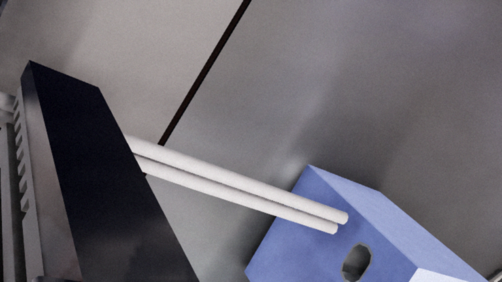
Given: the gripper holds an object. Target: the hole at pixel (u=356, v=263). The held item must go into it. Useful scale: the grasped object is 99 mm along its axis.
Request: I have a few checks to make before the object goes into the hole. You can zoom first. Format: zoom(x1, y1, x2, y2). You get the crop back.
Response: zoom(210, 72, 420, 282)
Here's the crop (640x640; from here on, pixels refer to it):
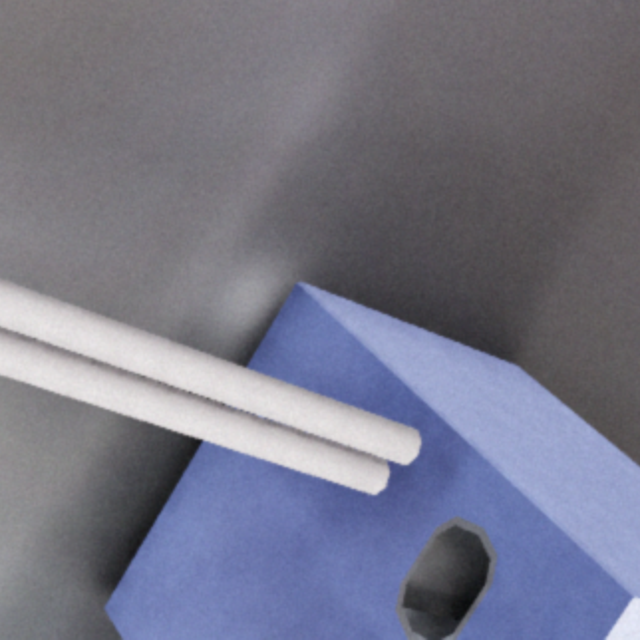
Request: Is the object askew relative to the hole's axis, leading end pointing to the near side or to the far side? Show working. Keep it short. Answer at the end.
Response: Leading end at (396, 462)
30 mm back along its center line: (88, 356)
If it were straight, that would be at (97, 368)
The difference has a component of 12.4 px to the far side
At about 7.99 px/mm, that's 12.4 / 7.99 = 1.6 mm
Its rear end leans asin(1.6 / 30) = 3° that way, so its leading end points to the near side
=> near side
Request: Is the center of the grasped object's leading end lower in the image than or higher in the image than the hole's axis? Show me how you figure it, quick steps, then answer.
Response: Leading end at (396, 462), hole at (445, 583)
Gap along the axis ≈ 7.0 mm
Pushed straight in, it lands at (455, 481)
Its miss has a component of 101.4 px toward the top of the picture
Scale that way ≈ 12.45 px/mm
Offset = 101.4 / 12.45 = 8.1 mm
=> higher
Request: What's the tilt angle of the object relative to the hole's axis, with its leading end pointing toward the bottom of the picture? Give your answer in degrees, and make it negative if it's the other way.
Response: 1
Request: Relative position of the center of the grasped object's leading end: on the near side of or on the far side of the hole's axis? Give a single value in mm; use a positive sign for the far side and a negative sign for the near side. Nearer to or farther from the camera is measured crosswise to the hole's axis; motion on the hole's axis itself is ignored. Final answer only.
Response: 1.5
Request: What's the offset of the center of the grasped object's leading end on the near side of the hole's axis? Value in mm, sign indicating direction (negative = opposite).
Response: -1.5
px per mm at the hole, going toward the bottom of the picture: 12.6
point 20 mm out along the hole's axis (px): (262, 536)
